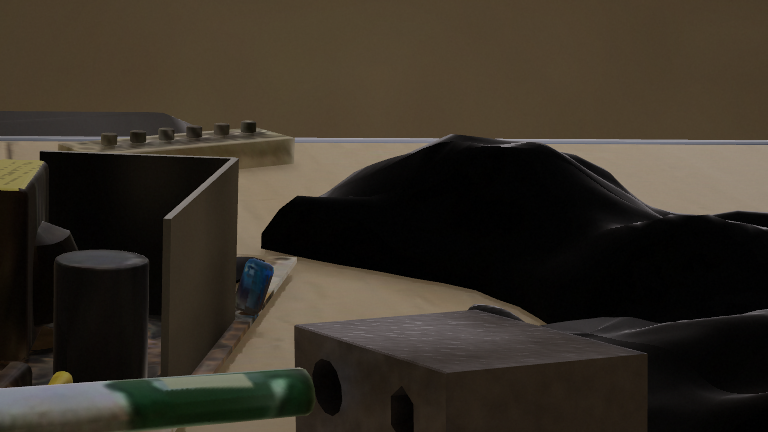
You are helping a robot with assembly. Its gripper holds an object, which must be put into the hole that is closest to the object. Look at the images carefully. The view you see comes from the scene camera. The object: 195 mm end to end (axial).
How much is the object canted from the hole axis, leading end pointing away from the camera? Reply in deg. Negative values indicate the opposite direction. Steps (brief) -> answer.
If it were straight, the object would be seen about 66° from end-on
It's seen about 64° from end-on
Its back end leans 66 - 64 = 2° towards the camera, so its leading end points away from the camera
Answer: 2
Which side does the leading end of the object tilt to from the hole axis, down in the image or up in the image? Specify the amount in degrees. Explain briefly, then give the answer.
Leading end at [304, 391]
50 mm back along its center line: [58, 412]
If it were straight, that would be at [56, 415]
The difference has a component of 2.9 px up in the image
At about 5.46 px/mm, that's 2.9 / 5.46 = 0.5 mm
Its back end leans asin(0.5 / 50) = 1° that way, so its leading end points down in the image
Answer: 1 degree down
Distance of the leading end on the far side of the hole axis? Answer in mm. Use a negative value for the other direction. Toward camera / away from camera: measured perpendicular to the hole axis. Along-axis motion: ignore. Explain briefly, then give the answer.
Leading end at [304, 391], hole at [327, 387]
Gap along the axis ≈ 5.9 mm
Pushed straight in, it lands at [332, 388]
Its miss has a component of 4.8 px towards the camera
Scale that way ≈ 2.11 px/mm
Offset = 4.8 / 2.11 = 2.3 mm
Answer: -2.3
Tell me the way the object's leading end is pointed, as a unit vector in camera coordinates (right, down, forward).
[0.88, -0.04, 0.47]
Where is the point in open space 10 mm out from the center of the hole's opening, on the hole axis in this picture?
[280, 391]
